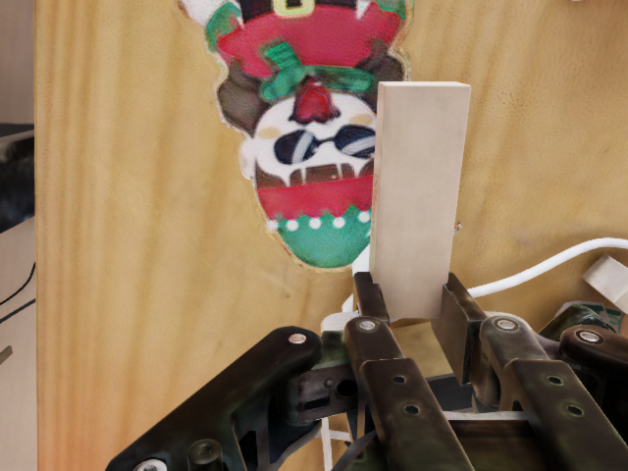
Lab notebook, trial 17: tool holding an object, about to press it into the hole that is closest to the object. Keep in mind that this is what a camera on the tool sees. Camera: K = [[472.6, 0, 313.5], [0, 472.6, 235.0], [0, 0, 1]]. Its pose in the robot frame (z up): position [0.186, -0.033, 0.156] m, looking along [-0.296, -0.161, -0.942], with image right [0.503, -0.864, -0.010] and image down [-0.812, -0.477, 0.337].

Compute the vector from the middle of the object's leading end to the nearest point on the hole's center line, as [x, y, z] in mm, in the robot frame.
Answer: [9.8, -10.4, 3.2]
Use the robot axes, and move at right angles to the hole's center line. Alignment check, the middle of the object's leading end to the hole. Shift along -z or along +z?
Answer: +z
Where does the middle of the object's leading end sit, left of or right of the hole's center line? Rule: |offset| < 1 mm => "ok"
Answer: left
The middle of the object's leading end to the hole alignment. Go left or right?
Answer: right
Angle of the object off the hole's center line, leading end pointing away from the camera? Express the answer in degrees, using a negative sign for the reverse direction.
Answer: 0
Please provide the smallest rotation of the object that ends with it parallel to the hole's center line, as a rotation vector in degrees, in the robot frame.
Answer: [-1, 1, 13]
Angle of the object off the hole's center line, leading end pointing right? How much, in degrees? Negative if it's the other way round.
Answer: -13
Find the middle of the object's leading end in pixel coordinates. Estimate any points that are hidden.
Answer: (403, 307)
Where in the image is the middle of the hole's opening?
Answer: (460, 391)
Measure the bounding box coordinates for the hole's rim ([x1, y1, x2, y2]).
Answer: [418, 369, 507, 415]
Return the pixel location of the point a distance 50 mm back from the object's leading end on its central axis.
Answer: (415, 167)
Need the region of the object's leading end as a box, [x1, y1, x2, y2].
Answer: [366, 297, 443, 318]
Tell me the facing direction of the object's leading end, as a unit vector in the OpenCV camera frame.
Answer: [-0.01, 0.93, 0.37]
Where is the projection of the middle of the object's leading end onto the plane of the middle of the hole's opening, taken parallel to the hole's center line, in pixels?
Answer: (419, 392)
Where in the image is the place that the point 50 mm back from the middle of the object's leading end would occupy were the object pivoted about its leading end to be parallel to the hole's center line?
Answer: (377, 170)
